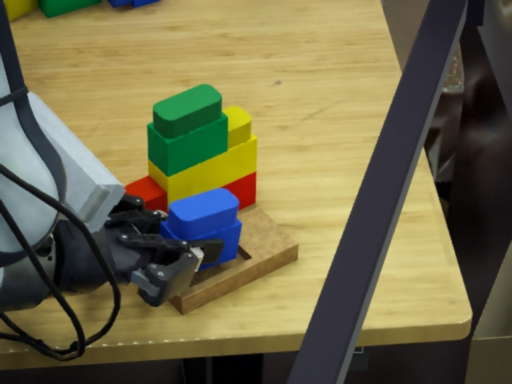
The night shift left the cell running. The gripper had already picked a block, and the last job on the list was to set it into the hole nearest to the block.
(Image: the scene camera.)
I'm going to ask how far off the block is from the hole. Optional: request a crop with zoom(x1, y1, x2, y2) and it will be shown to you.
zoom(70, 150, 280, 360)
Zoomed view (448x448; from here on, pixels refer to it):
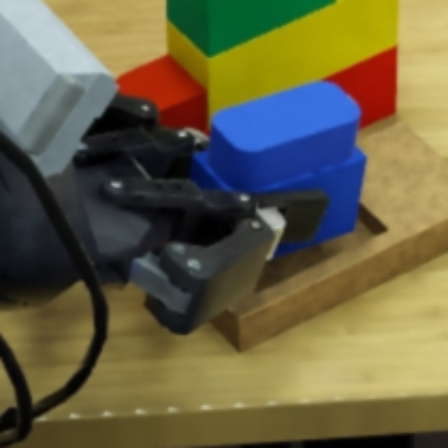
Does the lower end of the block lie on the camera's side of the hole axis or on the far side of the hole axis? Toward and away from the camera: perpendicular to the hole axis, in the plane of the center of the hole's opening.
camera's side
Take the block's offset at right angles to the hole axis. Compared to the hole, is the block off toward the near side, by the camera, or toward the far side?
Toward the near side, 2.3 mm.
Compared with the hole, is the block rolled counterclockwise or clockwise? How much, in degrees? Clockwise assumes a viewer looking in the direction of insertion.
clockwise, 1.0°
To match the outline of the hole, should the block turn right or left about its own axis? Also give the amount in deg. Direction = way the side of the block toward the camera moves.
right, 1.0°
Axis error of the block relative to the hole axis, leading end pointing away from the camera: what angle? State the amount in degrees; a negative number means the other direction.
-3.7
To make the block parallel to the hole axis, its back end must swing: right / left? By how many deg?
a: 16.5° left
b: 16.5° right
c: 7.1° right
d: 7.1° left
d
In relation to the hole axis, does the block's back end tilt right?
yes
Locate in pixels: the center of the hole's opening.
(299, 238)
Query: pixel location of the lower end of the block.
(268, 230)
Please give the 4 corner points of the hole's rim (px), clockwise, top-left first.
(209, 246), (342, 184), (389, 230), (255, 294)
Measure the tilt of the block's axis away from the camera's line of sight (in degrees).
51.0°
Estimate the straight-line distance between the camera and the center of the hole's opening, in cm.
140.7 cm
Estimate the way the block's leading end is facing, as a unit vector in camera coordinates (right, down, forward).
[-0.14, 0.79, 0.59]
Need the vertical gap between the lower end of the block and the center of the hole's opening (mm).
6.7 mm
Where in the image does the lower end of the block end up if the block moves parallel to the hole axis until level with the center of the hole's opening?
(268, 242)
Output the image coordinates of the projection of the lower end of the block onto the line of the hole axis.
(299, 226)
